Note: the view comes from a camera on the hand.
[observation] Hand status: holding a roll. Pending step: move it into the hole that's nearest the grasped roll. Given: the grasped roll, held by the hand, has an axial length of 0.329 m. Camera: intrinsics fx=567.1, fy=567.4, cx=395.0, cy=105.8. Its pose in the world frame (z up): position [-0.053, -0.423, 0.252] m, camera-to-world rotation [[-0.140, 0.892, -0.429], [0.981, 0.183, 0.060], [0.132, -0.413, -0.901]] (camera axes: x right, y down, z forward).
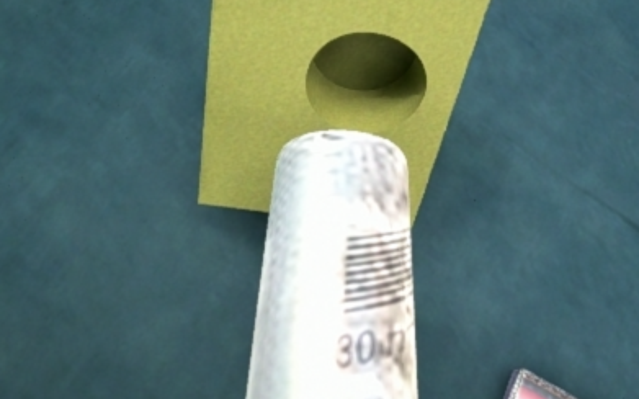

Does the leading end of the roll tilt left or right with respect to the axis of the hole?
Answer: right
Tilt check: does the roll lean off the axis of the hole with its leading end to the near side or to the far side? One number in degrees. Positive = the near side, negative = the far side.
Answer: +25
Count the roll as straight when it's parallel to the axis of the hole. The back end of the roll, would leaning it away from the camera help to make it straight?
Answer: No
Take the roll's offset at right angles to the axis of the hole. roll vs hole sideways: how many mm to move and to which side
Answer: 7.4 mm, right
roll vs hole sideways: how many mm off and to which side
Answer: 7.4 mm, left
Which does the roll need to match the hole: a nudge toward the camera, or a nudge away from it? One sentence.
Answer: It needs a nudge toward the camera.
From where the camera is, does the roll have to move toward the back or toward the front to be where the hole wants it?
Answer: front
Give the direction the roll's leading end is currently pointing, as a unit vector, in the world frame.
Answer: [-0.98, -0.13, -0.13]
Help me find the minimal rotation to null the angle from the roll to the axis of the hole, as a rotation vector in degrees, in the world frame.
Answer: [3, -25, 0]
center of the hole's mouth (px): [366, 85]
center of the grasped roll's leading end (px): [342, 158]
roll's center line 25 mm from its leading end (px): [338, 247]
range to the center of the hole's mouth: 17.7 cm
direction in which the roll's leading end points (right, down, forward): [-0.01, -0.85, 0.53]
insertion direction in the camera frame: [-0.07, -0.54, 0.84]
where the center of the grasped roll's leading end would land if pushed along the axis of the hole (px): [343, 101]
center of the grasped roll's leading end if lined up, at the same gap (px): [369, 140]
